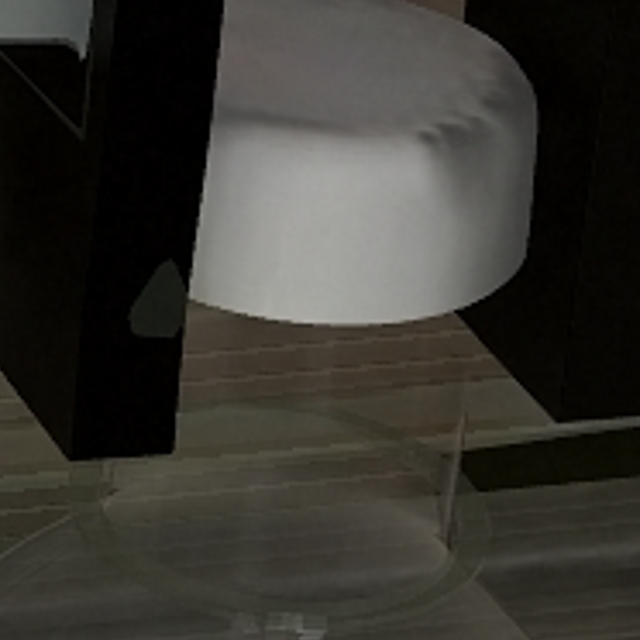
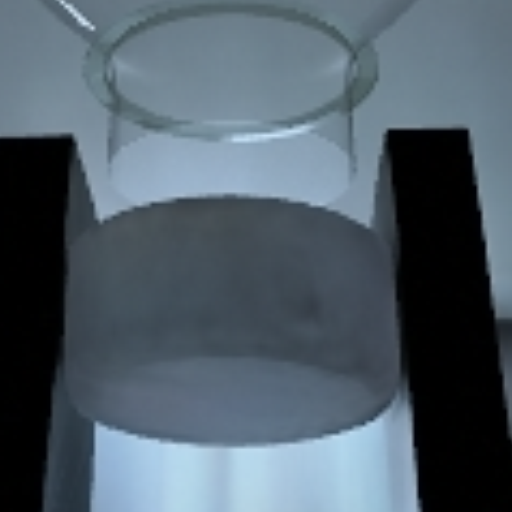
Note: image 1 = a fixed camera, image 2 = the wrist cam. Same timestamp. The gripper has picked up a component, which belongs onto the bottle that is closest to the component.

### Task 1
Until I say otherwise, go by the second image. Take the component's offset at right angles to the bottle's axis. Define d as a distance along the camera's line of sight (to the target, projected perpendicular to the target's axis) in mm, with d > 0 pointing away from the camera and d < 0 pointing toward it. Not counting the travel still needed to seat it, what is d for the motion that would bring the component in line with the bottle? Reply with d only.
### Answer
2.0
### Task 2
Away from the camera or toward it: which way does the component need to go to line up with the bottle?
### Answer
away
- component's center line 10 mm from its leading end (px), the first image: [320, 86]
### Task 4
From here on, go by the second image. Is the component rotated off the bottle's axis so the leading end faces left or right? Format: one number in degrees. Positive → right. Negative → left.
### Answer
0
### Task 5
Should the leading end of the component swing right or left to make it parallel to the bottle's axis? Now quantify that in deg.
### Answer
0°
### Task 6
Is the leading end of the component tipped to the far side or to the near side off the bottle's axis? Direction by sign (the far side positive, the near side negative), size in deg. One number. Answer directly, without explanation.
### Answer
4
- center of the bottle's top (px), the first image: [298, 372]
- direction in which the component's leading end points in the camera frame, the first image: [-0.10, 0.87, 0.49]
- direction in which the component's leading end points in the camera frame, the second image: [0.02, -0.83, 0.55]
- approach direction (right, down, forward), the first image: [-0.13, 0.83, 0.54]
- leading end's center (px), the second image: [229, 268]
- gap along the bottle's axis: 9.4 mm
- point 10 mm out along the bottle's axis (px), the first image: [317, 236]
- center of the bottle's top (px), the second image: [230, 176]
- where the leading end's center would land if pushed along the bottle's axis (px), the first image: [286, 356]
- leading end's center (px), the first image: [304, 229]
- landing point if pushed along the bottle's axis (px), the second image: [229, 167]
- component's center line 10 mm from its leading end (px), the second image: [229, 384]
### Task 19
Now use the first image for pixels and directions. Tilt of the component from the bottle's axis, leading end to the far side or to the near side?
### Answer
near side
